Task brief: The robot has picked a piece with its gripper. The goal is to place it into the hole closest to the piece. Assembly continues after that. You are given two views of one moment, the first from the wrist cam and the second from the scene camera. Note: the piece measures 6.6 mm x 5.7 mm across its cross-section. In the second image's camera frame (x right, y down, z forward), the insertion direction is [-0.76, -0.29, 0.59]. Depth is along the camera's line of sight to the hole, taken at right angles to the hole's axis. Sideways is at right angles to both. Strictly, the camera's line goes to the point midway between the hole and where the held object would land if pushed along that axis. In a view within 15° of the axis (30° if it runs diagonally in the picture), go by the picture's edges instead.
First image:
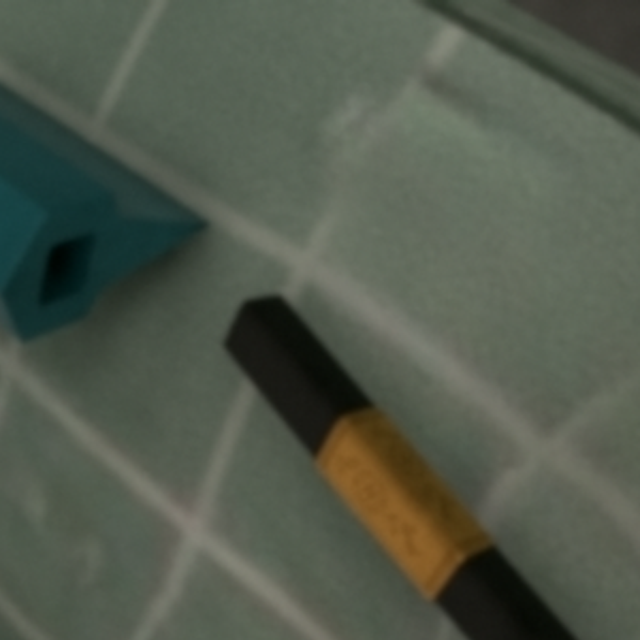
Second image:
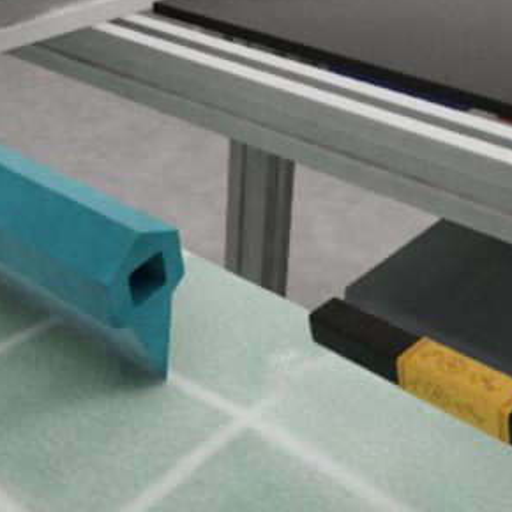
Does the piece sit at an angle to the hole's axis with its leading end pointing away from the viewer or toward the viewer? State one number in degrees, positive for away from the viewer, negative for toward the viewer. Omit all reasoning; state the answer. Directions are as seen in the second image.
+12

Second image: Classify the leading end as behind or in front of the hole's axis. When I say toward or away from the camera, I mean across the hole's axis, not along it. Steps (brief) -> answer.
The second image: leading end at (321, 317), hole at (147, 279)
The first image: leading end at (249, 316), hole at (67, 269)
Let g be the gap along the axis, d the offset away from the second image's camera, and s the offset downward in the second image
s ≈ -7.0 mm
In the second image it looks 26.7 mm out along the axis: 0.81 g + 0.59 d + 0.02 s = 26.7
In the first image it looks -7.0 mm across the axis (down is positive): -0.98 d + 0.2 s = -7.0
Solving: g = 29.0 mm, d = 5.7 mm
Final answer: Behind

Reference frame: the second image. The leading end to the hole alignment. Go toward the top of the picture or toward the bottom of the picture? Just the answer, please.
Down

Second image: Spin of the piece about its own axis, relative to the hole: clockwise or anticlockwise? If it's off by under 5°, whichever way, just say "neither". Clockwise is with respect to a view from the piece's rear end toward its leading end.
neither
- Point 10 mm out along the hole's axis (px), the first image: (116, 307)
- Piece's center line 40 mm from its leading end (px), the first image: (491, 603)
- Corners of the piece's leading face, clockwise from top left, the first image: (240, 295), (282, 288), (257, 336), (216, 345)
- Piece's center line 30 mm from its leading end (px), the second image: (484, 398)
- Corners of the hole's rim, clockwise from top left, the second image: (127, 276), (161, 248), (167, 281), (133, 309)
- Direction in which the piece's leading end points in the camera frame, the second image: [-0.64, -0.21, 0.74]
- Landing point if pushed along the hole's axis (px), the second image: (184, 250)
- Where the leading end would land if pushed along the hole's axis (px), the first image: (84, 198)

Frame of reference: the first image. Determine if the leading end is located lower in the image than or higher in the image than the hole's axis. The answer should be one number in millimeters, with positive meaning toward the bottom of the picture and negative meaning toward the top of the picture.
-7.3
